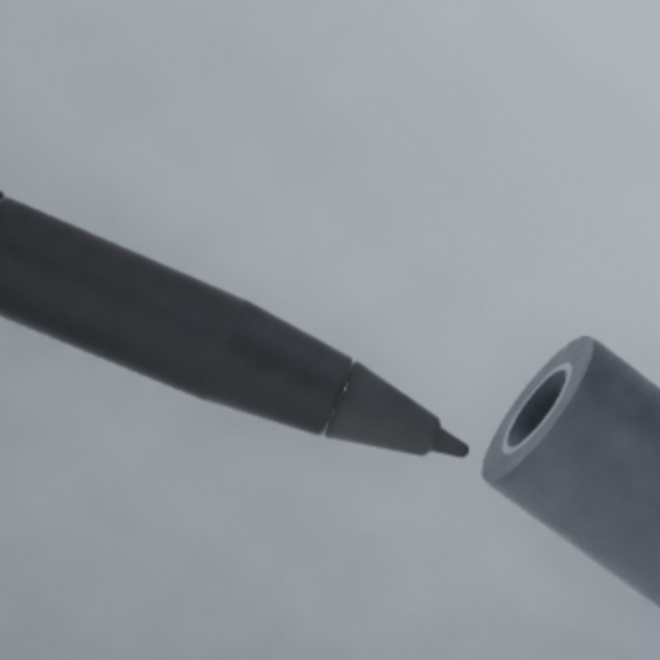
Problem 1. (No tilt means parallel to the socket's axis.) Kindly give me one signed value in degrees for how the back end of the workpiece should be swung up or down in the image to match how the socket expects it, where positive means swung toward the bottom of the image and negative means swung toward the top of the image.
-13.3°
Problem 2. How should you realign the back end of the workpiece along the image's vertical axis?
Tilt it up
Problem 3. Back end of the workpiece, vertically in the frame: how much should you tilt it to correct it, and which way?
13.3°, up
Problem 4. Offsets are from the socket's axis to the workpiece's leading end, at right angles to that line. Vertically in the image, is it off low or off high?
Low
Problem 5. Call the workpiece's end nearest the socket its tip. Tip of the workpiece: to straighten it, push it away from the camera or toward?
Away
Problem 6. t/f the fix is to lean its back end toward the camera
true
